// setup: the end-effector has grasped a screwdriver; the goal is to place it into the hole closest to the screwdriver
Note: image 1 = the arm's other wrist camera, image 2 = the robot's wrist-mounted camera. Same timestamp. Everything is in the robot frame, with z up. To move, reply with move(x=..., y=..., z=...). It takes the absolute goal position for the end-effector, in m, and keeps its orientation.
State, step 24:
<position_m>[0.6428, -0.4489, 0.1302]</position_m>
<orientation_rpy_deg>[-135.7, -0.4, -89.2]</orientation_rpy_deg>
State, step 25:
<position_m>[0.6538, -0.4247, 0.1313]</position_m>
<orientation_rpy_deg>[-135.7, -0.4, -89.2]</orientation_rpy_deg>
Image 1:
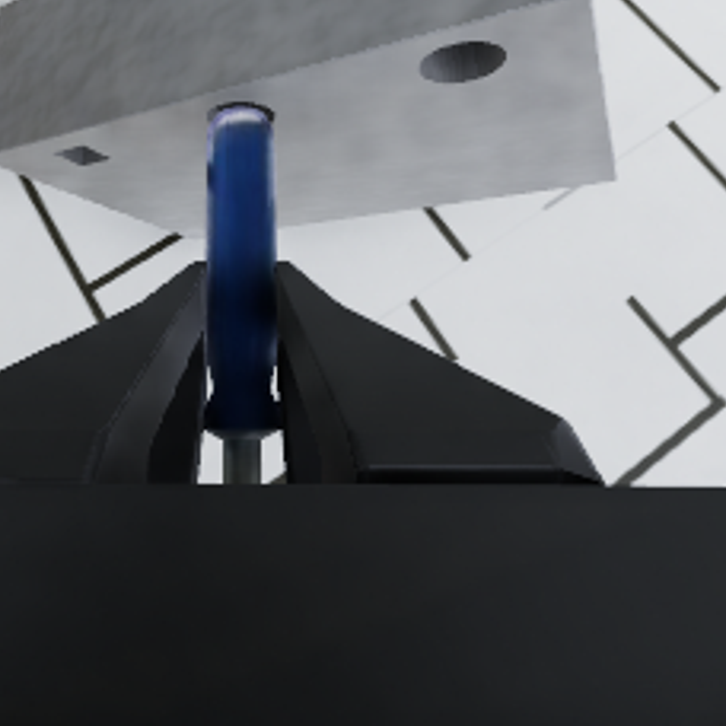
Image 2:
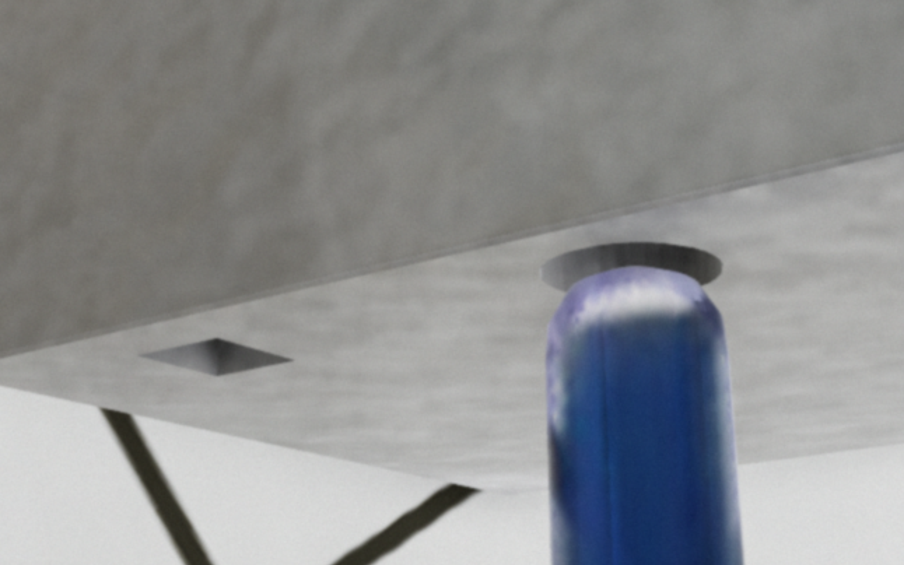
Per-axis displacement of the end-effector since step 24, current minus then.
[0.0110, 0.0242, 0.0011]
